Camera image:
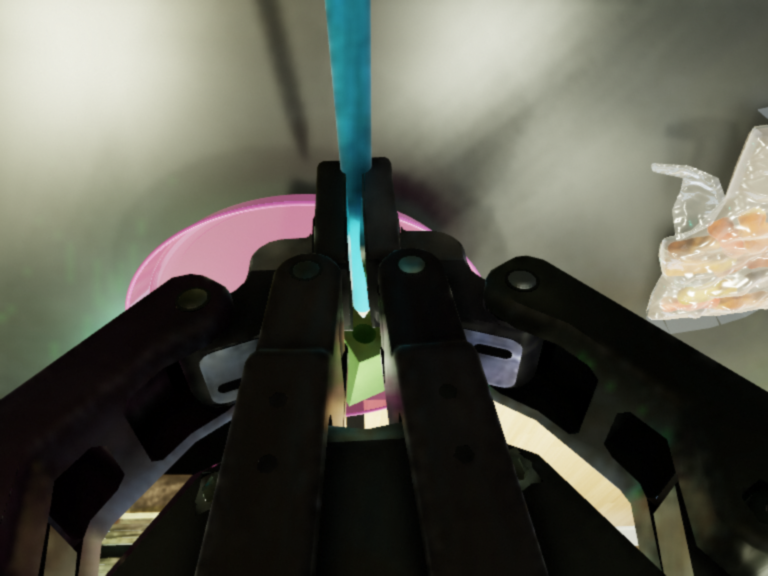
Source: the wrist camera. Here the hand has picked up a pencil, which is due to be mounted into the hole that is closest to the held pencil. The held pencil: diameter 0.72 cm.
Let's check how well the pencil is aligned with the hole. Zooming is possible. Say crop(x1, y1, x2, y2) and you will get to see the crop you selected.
crop(280, 230, 420, 370)
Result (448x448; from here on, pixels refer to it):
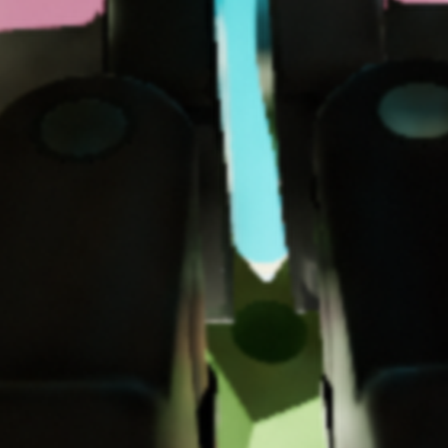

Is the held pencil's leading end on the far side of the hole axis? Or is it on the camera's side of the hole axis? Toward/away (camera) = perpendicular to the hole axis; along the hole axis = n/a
camera's side

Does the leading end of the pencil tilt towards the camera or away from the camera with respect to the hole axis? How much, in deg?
18.5° away

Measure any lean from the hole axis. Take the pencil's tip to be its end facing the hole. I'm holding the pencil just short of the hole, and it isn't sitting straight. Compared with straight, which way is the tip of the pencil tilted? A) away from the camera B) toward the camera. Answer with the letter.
A

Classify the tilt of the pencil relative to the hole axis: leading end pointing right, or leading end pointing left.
right

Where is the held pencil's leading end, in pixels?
(266, 277)

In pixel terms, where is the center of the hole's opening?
(269, 331)

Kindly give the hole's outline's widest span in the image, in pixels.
77

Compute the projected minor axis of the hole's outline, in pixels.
62

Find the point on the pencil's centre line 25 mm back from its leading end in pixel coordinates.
(262, 200)

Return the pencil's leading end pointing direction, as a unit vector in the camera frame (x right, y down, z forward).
[-0.02, 0.39, 0.92]

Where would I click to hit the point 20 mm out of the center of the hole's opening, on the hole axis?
(290, 237)

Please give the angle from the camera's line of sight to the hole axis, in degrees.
36.4

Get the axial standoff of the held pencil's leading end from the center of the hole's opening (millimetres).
15.2

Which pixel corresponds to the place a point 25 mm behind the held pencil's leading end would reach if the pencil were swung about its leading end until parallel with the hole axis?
(295, 145)

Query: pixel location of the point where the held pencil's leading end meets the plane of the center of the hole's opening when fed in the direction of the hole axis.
(251, 347)

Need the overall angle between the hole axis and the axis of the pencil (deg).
19.2
